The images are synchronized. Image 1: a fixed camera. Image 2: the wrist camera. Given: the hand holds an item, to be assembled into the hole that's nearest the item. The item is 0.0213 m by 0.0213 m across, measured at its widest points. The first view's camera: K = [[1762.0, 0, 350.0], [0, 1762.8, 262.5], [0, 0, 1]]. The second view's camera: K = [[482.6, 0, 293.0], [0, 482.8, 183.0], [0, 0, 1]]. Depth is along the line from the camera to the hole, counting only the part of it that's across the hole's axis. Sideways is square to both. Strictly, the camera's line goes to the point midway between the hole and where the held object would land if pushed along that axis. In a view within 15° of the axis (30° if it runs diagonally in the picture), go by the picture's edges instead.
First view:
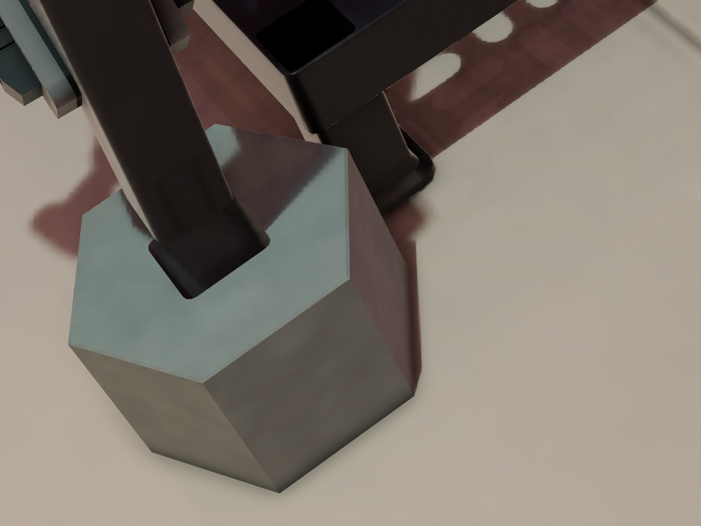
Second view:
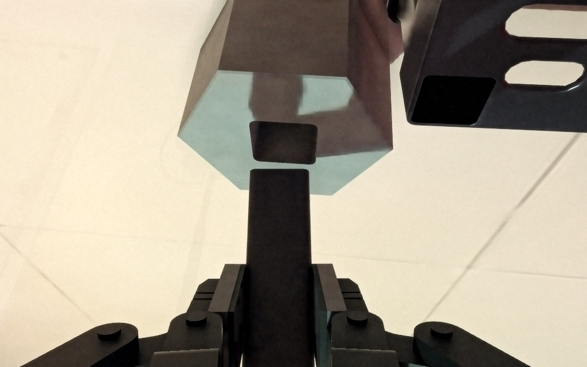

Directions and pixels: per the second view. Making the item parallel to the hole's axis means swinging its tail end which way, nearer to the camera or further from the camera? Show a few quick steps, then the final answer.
If it were straight, the item would be seen about 57° from end-on
It's seen about 61° from end-on
Its tail end leans 61 - 57 = 4° further from the camera, so its leading end points nearer to the camera
Answer: nearer
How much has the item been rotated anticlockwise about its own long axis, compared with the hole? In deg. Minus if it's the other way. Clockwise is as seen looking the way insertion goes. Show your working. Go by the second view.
Across its leading end, its midline runs from [251, 182] to [308, 182]
Matched to the hole, that would run from [251, 183] to [308, 182]
So it's rolled about 1° clockwise
Answer: -1
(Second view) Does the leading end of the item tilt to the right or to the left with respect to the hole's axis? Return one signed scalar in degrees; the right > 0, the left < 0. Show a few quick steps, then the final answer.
Leading end at [279, 182]
50 mm back along its center line: [278, 318]
If it were straight, that would be at [264, 314]
The difference has a component of 14.7 px to the right
At about 3.13 px/mm, that's 14.7 / 3.13 = 4.7 mm
Its tail end leans asin(4.7 / 50) = 5° that way, so its leading end points to the left
Answer: -5
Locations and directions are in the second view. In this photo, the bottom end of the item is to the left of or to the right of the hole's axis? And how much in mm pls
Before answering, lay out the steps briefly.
Leading end at [279, 182], hole at [283, 143]
Gap along the axis ≈ 18.3 mm
Pushed straight in, it lands at [284, 144]
Its miss has a component of 0.1 px to the right
Scale that way ≈ 2.54 px/mm
Offset = 0.1 / 2.54 = 0.0 mm
Answer: 0.0 mm
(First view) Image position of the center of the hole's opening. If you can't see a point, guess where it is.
[208, 243]
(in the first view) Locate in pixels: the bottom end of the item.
[179, 197]
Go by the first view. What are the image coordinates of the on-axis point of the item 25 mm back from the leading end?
[147, 128]
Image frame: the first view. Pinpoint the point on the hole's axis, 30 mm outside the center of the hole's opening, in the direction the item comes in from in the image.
[159, 166]
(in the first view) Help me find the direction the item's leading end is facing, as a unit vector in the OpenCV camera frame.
[0.22, 0.61, 0.76]
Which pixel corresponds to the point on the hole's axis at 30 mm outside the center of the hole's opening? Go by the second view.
[276, 210]
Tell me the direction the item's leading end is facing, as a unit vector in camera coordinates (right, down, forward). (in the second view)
[-0.01, -0.88, 0.48]
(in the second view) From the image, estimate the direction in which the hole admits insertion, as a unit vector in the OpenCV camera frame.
[0.08, -0.84, 0.54]
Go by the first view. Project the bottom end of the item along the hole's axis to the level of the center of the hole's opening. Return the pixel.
[208, 244]
